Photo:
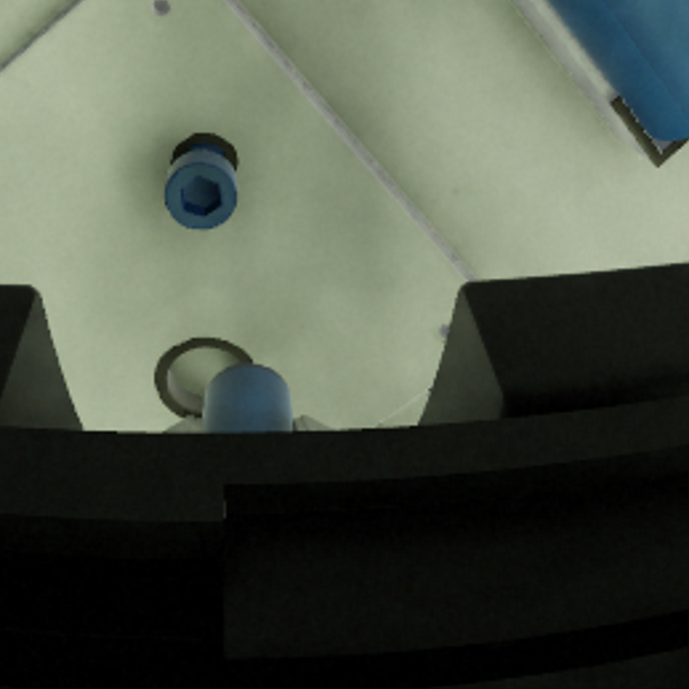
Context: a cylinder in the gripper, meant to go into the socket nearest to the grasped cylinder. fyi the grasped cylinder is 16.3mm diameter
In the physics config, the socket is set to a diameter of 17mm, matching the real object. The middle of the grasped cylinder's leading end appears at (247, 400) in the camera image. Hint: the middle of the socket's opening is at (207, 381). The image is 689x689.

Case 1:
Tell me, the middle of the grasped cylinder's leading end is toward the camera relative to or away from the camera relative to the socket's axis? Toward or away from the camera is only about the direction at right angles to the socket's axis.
toward

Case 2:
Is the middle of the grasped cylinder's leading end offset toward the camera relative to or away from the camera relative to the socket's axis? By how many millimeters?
toward, 8.6 mm

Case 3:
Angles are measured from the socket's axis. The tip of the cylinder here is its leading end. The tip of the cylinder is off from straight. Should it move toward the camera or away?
toward

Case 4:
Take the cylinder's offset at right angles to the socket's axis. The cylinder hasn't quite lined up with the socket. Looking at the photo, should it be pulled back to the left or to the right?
It should be pulled back to the left.

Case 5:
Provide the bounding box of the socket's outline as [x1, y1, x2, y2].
[166, 347, 248, 415]

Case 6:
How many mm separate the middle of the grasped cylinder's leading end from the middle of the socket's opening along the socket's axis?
20.7 mm

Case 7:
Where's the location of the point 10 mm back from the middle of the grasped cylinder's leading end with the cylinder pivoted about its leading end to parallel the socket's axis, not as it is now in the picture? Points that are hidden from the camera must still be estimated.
(248, 428)

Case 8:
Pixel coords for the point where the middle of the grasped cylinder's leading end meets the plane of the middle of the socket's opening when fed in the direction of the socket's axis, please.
(247, 348)
